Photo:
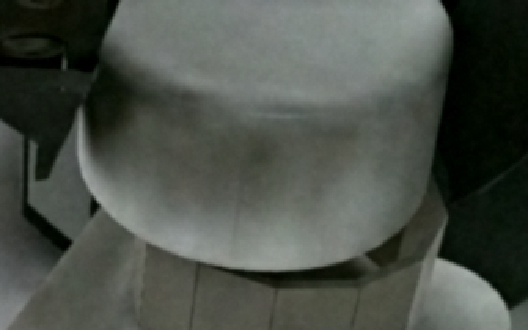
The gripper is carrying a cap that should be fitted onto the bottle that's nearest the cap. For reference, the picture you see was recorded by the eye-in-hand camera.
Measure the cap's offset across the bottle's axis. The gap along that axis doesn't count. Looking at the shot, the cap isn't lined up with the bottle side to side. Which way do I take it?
Right
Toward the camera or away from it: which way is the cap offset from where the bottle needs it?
Away
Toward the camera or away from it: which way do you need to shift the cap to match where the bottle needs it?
Toward
